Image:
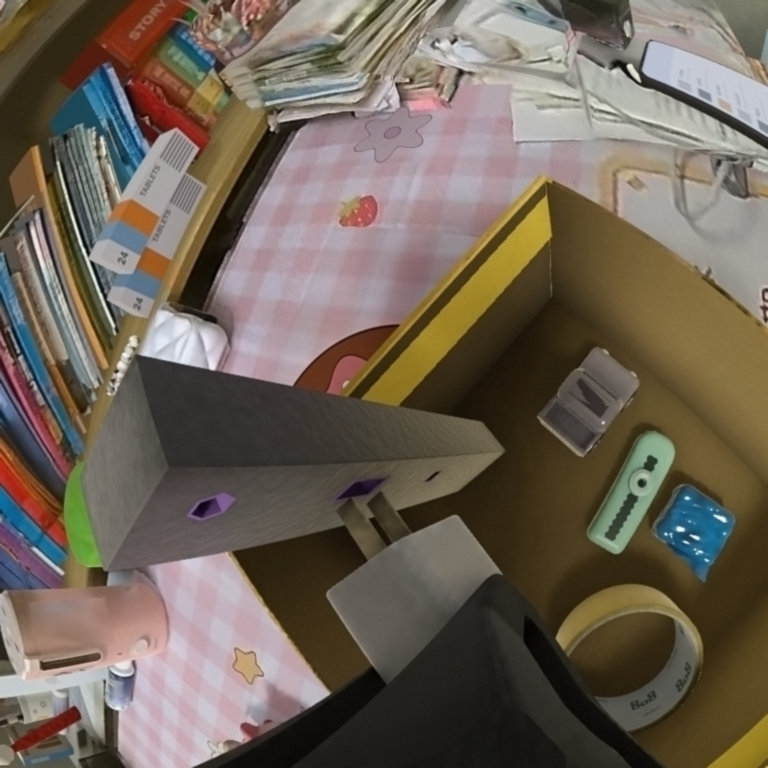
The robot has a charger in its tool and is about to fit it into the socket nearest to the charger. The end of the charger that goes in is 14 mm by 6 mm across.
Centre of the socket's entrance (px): (361, 488)
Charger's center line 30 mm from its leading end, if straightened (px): (428, 600)
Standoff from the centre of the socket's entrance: 5.0 mm
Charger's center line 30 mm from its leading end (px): (428, 599)
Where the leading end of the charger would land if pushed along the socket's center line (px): (349, 484)
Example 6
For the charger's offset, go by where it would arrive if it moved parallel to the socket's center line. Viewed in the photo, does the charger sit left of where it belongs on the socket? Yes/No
Yes
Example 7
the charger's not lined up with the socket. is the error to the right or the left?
to the left
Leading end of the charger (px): (359, 500)
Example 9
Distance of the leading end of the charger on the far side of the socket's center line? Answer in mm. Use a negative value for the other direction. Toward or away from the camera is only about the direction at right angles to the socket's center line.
-10.2
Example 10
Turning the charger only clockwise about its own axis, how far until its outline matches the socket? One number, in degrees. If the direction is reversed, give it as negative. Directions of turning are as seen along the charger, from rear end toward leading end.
+3
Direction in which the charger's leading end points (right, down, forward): [-0.55, -0.71, 0.44]
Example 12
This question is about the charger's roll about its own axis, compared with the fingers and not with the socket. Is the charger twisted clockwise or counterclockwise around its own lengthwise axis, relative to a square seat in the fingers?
Counterclockwise
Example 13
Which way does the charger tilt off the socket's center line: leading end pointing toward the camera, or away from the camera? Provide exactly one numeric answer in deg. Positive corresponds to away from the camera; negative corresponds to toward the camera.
+1
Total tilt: 1°
